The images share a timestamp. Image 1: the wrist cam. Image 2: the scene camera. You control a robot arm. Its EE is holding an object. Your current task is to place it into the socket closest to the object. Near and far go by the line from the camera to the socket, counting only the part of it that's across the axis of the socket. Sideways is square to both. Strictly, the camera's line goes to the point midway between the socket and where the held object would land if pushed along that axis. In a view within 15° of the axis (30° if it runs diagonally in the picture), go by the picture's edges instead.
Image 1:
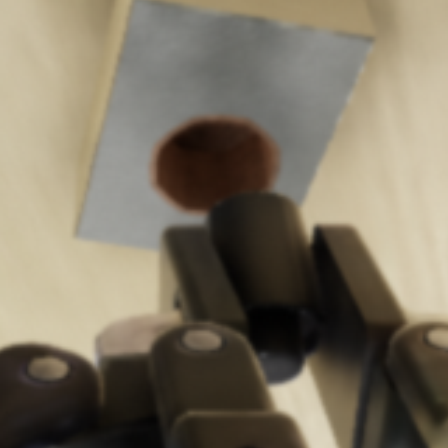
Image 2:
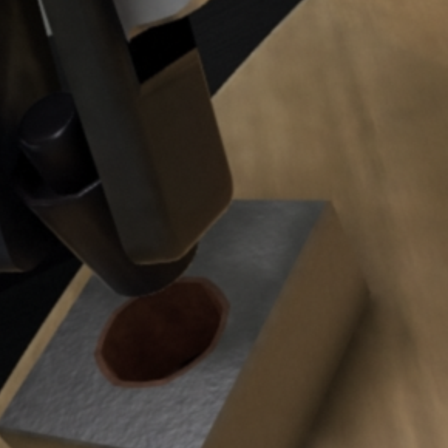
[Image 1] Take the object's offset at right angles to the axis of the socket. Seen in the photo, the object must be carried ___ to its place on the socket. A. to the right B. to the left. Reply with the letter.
B
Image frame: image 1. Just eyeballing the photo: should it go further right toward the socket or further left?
It should go further left.
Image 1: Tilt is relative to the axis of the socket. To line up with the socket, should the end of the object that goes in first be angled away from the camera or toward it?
away
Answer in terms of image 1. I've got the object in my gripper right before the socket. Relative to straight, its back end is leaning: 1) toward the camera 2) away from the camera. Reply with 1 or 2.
2
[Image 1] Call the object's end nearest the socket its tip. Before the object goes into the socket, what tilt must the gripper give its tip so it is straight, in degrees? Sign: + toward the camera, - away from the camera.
-8.6°
